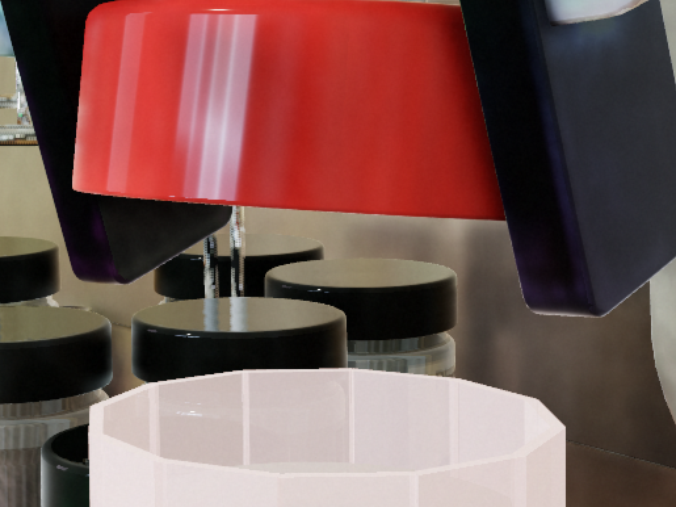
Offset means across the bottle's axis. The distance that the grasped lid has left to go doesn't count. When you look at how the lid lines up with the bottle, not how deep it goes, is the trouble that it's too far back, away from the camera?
Yes

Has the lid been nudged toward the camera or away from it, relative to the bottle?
Away from it

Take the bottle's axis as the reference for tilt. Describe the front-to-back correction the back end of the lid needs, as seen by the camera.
Leaning toward the camera

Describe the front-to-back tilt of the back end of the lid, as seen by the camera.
Leaning away from the camera

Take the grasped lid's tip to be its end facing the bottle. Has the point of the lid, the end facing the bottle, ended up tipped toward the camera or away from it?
Toward the camera

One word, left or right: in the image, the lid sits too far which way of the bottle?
right

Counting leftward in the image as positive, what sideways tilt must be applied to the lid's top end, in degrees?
4°

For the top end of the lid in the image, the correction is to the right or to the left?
left
